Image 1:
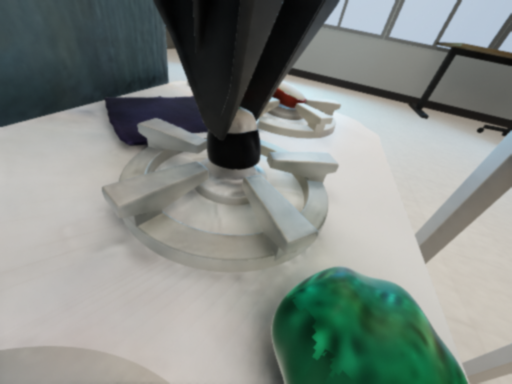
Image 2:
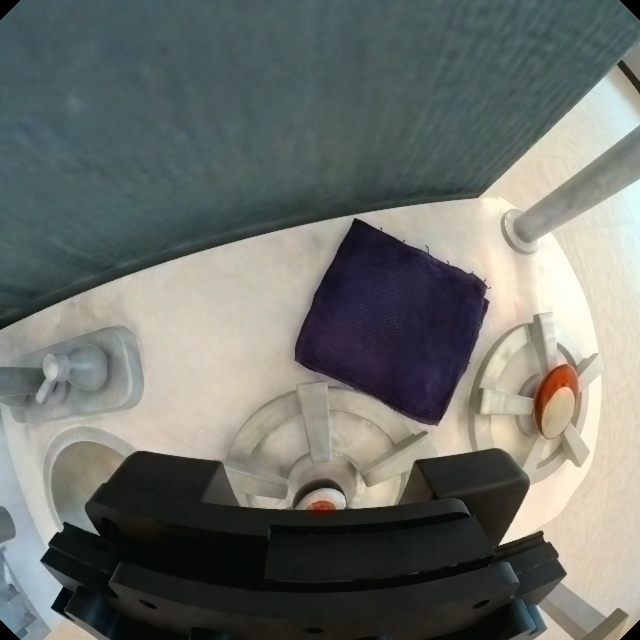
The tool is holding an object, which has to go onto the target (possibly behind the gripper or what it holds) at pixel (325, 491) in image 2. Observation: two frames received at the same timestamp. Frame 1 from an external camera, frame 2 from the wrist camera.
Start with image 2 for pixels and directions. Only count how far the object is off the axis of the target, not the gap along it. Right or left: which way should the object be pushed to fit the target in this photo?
It should be pushed to the right.
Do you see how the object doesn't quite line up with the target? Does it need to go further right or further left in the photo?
It needs to go further right.
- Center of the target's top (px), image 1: [232, 167]
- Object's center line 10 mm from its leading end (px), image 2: [319, 508]
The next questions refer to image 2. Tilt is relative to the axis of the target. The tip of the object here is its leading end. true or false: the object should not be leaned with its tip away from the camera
true
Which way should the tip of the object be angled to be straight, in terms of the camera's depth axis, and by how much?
Toward the camera, 9°
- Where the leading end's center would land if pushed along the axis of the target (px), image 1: [231, 173]
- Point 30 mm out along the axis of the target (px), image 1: [237, 123]
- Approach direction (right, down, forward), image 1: [-0.16, 0.77, 0.61]
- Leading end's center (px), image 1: [232, 158]
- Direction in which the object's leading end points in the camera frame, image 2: [-0.10, 0.30, 0.95]
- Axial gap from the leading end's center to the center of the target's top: 10.3 mm
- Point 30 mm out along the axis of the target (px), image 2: [328, 514]
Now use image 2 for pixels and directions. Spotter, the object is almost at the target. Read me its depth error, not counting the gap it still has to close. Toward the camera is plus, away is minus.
-2.6 mm
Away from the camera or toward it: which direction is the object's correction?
Toward the camera.
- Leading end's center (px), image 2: [317, 503]
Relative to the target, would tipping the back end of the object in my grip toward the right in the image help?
No
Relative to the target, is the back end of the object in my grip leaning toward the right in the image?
Yes
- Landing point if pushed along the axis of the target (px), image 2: [316, 495]
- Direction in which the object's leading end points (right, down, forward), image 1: [-0.05, 0.86, 0.50]
